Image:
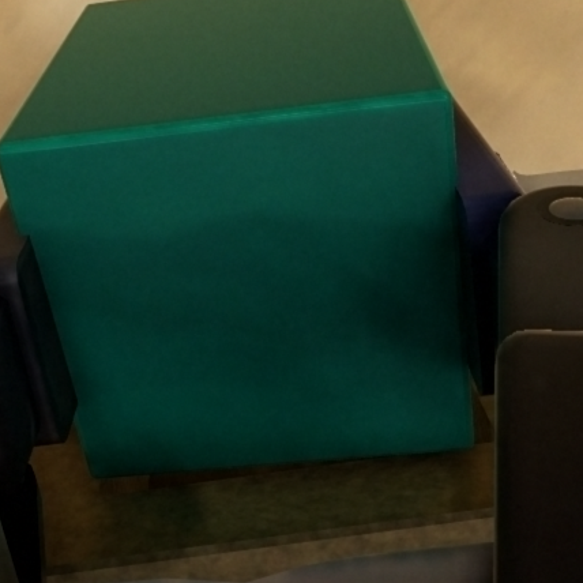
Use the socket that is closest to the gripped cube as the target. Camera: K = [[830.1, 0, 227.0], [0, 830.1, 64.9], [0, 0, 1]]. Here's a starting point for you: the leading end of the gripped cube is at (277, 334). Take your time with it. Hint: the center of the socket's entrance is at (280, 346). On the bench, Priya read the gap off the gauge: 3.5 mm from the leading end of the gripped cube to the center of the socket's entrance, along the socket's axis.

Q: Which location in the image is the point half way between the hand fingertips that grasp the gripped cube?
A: (252, 171)
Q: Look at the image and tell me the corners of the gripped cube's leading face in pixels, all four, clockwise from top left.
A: (144, 254), (413, 227), (477, 454), (90, 482)
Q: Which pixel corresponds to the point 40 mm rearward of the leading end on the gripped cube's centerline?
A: (234, 72)
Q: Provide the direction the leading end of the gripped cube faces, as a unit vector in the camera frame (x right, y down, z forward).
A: [0.15, 0.92, 0.37]
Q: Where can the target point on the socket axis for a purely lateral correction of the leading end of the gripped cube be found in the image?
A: (277, 325)
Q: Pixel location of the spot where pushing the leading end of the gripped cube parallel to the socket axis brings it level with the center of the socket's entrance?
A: (280, 355)
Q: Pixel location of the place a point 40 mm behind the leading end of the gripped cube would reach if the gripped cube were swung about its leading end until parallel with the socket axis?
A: (242, 60)
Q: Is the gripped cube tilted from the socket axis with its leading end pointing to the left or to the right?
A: right
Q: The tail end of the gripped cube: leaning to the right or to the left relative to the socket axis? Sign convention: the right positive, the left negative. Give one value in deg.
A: -2
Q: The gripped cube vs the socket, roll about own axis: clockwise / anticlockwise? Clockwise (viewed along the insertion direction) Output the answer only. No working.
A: clockwise
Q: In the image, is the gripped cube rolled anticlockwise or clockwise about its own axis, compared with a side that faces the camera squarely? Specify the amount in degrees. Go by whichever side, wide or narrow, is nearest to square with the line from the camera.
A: clockwise, 6 deg
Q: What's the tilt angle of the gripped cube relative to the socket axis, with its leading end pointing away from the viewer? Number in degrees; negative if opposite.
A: 6
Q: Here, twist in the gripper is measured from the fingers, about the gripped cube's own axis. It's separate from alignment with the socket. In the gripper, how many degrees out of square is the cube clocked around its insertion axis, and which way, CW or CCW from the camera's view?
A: 2° CW
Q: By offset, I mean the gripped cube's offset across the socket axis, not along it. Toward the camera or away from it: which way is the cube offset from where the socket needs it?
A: Toward
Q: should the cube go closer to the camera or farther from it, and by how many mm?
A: farther from the camera, 2 mm
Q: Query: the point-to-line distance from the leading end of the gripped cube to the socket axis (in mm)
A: 2 mm
